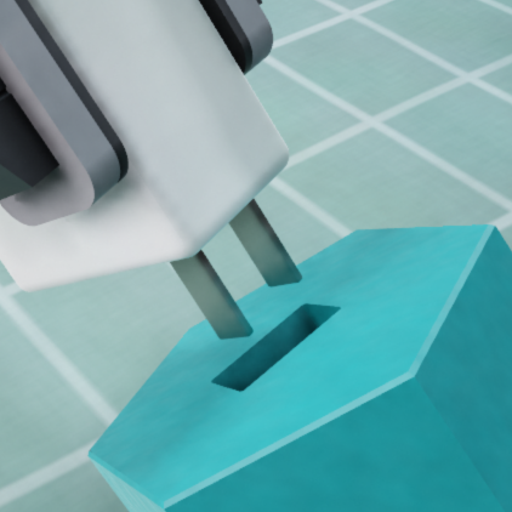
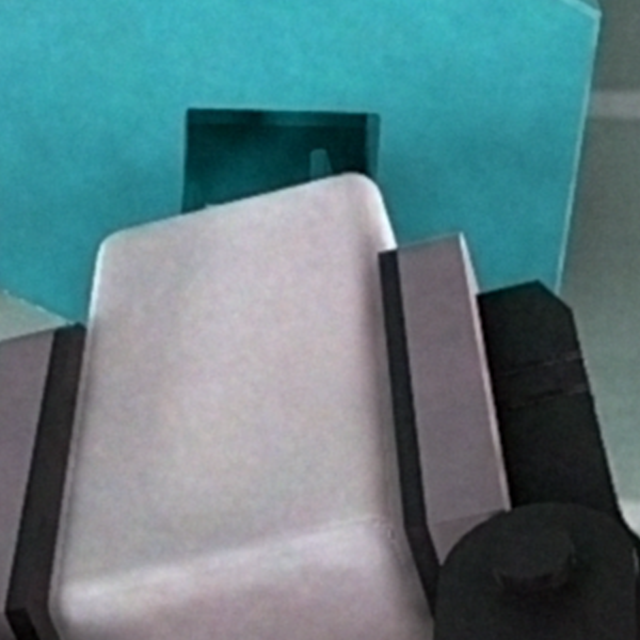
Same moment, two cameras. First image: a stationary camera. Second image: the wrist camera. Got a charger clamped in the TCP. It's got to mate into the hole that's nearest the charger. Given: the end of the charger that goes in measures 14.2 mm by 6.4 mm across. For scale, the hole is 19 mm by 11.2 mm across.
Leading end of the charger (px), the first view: [262, 309]
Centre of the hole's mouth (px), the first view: [274, 345]
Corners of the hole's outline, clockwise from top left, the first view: [209, 382], [304, 303], [342, 307], [241, 392]
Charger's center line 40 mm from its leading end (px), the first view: [111, 72]
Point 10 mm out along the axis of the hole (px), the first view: [235, 289]
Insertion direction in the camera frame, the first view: [0.58, 0.80, 0.15]
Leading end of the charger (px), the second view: [262, 192]
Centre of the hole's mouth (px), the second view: [280, 159]
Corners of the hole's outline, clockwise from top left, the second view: [184, 107], [381, 113], [373, 209], [182, 203]
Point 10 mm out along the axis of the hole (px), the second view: [281, 216]
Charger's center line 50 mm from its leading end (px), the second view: [256, 526]
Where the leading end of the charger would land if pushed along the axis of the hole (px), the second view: [262, 163]
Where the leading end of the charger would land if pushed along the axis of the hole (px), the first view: [282, 337]
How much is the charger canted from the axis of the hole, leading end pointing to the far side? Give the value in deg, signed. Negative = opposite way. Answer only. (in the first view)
3
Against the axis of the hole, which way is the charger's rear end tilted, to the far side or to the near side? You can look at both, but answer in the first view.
Near side
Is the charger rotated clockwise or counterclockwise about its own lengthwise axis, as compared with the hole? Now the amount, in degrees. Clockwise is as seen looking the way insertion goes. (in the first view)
Counterclockwise, 19 deg
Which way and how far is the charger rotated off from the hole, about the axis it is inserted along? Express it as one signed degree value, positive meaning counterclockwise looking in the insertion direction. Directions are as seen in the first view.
+19°
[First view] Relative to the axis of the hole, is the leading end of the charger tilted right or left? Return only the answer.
Left
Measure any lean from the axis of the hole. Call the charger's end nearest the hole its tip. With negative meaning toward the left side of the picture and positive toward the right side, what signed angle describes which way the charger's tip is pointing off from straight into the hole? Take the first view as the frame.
-2°
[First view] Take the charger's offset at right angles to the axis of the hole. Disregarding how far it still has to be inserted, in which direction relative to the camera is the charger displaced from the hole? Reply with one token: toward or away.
away
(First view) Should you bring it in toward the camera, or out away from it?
In toward the camera
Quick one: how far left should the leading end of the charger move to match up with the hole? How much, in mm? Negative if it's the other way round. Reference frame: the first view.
1.5
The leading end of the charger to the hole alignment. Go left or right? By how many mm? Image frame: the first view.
Left, 1.5 mm
